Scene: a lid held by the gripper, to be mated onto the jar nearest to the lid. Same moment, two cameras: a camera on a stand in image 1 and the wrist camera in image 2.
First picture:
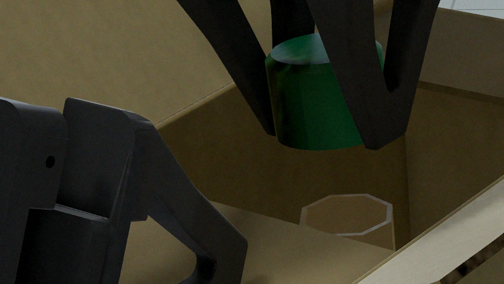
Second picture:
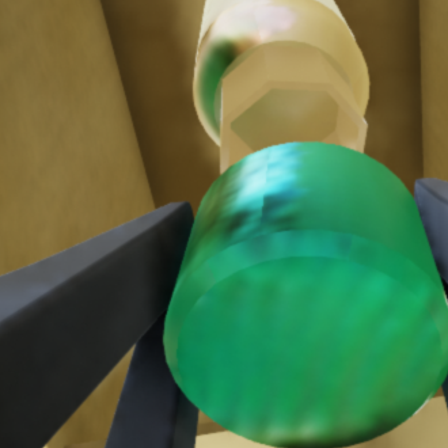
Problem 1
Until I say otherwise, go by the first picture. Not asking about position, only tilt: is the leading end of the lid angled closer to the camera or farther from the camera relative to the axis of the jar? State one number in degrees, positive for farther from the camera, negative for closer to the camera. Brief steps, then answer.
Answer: If it were straight, the lid would be seen about 66° from end-on
It's seen about 71° from end-on
Its back end leans 71 - 66 = 5° farther from the camera, so its leading end points closer to the camera
Answer: -5
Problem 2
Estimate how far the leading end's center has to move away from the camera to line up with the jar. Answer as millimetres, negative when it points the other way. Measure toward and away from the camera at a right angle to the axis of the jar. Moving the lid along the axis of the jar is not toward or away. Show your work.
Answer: The first picture: leading end at [333, 129], jar at [346, 214]
The second picture: leading end at [308, 243], jar at [293, 149]
Let g be the gap along the axis, d the offset away from the first picture's camera, and s the offset to the right in the first picture
s ≈ -1.6 mm
In the first picture it looks 22.7 mm out along the axis: 0.9 g + 0.44 d = 22.7
In the second picture it looks 13.2 mm out along the axis: 0.45 g - 0.75 d - 0.49 s = 13.2
Solving: g = 25.8 mm, d = -1.1 mm
Answer: 1.1
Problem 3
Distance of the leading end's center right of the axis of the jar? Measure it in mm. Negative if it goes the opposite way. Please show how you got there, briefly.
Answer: Leading end at [333, 129], jar at [346, 214]
Gap along the axis ≈ 25.8 mm
Pushed straight on, it lands at [340, 216]
Its miss has a component of 6.0 px left
Scale that way ≈ 3.68 px/mm
Offset = 6.0 / 3.68 = 1.6 mm
Answer: -1.6
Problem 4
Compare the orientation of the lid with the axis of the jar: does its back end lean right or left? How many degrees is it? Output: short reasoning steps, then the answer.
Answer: Leading end at [333, 129]
20 mm back along its center line: [324, 58]
If it were straight, that would be at [328, 59]
The difference has a component of 4.1 px left
At about 3.8 px/mm, that's 4.1 / 3.8 = 1.1 mm
Its back end leans asin(1.1 / 20) = 3° that way, so its leading end points right
Answer: left, 3 deg
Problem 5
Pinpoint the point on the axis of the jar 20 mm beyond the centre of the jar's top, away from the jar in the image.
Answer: [341, 147]
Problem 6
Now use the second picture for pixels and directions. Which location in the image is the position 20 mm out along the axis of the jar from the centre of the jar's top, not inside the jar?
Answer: [306, 210]
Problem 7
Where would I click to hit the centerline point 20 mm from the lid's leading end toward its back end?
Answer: [312, 343]
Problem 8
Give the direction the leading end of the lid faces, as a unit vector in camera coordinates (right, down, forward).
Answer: [0.01, -0.45, 0.89]
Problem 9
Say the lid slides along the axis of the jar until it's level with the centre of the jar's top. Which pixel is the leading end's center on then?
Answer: [290, 159]
